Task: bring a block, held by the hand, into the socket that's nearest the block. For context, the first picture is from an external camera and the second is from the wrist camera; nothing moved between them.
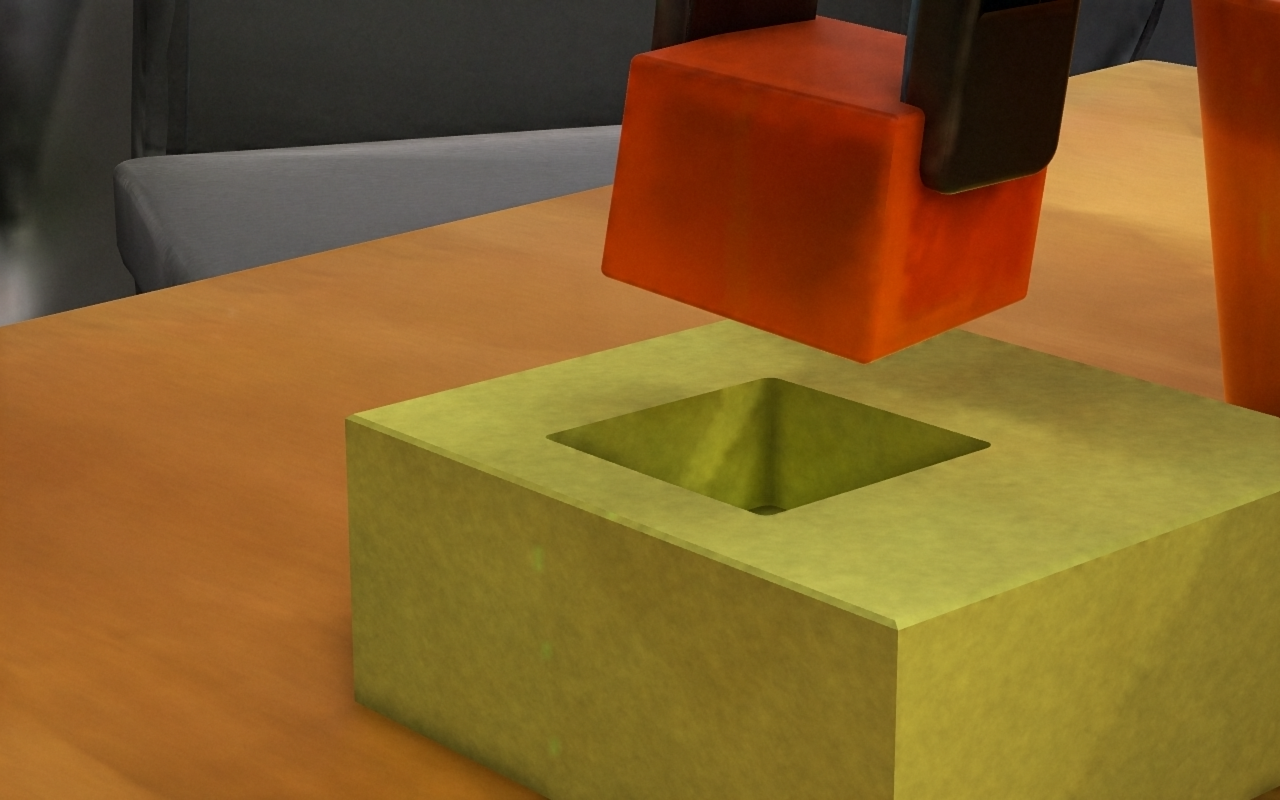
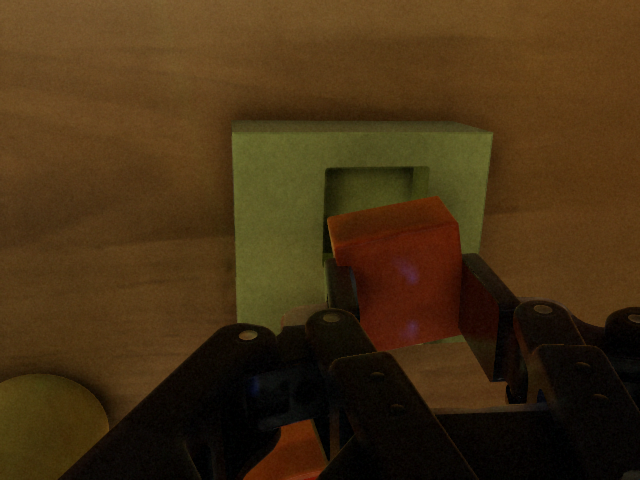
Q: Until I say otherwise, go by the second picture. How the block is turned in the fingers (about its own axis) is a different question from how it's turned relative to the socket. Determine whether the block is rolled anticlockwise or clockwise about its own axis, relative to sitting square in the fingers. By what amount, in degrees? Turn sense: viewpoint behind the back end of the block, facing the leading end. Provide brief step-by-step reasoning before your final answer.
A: Across its leading end, its midline runs from (335, 266) to (444, 245)
Square in the fingers, that would run from (334, 258) to (444, 254)
So it's rolled about 9° anticlockwise
Answer: anticlockwise, 9 degrees
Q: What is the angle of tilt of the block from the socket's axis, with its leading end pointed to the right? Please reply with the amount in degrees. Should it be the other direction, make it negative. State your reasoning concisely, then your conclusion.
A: Leading end at (389, 256)
20 mm back along its center line: (400, 280)
If it were straight, that would be at (408, 278)
The difference has a component of 7.7 px to the left
At about 3.17 px/mm, that's 7.7 / 3.17 = 2.4 mm
Its back end leans asin(2.4 / 20) = 7° that way, so its leading end points to the right
Answer: 7
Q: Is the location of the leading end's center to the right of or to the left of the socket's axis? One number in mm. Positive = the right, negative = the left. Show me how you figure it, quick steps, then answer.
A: Leading end at (389, 256), socket at (375, 218)
Gap along the axis ≈ 16.7 mm
Pushed straight in, it lands at (377, 240)
Its miss has a component of 2.4 px to the right
Scale that way ≈ 2.67 px/mm
Offset = 2.4 / 2.67 = 0.9 mm
Answer: 0.9
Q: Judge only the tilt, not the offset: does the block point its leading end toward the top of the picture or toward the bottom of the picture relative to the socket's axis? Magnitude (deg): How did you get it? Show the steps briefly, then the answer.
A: Leading end at (389, 256)
20 mm back along its center line: (400, 280)
If it were straight, that would be at (408, 278)
The difference has a component of 2.1 px toward the bottom of the picture
At about 3.06 px/mm, that's 2.1 / 3.06 = 0.7 mm
Its back end leans asin(0.7 / 20) = 2° that way, so its leading end points toward the top of the picture
Answer: up, 2 degrees
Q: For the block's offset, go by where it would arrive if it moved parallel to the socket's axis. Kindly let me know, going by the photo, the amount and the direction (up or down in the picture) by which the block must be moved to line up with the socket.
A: Up, 8.6 mm
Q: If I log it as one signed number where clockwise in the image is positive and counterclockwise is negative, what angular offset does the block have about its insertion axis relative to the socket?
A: -12°
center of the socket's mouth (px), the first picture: (767, 440)
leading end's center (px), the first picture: (815, 289)
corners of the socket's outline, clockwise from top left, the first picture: (541, 436), (769, 374), (996, 445), (765, 518)
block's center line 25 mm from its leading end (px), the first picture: (843, 84)
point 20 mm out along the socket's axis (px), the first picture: (769, 276)
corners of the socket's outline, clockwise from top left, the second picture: (324, 167), (429, 166), (421, 265), (322, 269)
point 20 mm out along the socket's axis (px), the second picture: (391, 235)
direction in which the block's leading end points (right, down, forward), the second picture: [-0.04, -0.35, 0.94]
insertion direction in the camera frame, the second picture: [-0.16, -0.31, 0.94]
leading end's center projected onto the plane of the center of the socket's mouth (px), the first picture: (813, 423)
